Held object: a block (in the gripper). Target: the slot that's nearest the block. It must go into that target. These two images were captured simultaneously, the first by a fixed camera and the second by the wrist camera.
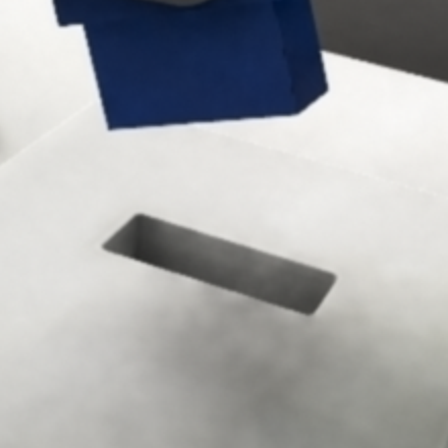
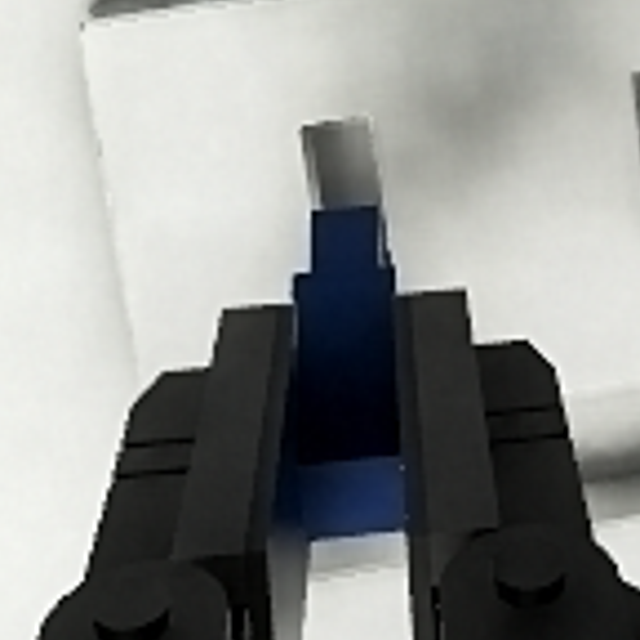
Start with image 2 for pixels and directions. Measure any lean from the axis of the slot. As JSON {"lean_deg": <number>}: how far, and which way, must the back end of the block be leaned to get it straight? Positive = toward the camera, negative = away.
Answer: {"lean_deg": 21}
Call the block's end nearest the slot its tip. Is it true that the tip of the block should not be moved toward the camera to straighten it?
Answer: Yes
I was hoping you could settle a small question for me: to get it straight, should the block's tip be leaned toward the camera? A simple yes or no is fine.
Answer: No
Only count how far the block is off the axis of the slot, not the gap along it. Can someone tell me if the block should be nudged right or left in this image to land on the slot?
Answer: It should be nudged left.
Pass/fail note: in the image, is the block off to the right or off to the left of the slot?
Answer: Off to the right
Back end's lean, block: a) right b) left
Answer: a
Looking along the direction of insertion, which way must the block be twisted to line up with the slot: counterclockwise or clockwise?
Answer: counterclockwise
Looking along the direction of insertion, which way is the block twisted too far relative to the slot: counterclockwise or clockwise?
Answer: clockwise
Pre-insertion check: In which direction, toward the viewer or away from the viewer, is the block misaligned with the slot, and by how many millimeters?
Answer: Away from the viewer, 1.8 mm
